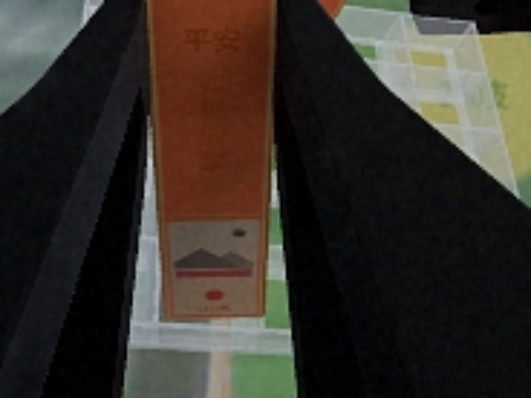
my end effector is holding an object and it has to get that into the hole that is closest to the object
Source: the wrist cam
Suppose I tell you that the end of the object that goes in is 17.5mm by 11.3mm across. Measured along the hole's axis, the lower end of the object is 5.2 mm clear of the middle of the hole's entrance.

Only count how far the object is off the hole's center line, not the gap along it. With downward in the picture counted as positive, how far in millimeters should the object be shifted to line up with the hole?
-2 mm
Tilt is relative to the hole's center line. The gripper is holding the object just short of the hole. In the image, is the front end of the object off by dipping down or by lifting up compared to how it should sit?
down
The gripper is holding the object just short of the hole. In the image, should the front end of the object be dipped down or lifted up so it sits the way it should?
up
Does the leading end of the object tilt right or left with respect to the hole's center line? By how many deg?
13° right
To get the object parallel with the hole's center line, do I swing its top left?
no
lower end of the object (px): (214, 286)
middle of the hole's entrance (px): (210, 282)
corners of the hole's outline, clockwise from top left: (162, 240), (257, 247), (260, 327), (158, 321)
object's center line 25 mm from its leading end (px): (213, 202)
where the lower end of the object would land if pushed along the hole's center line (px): (208, 295)
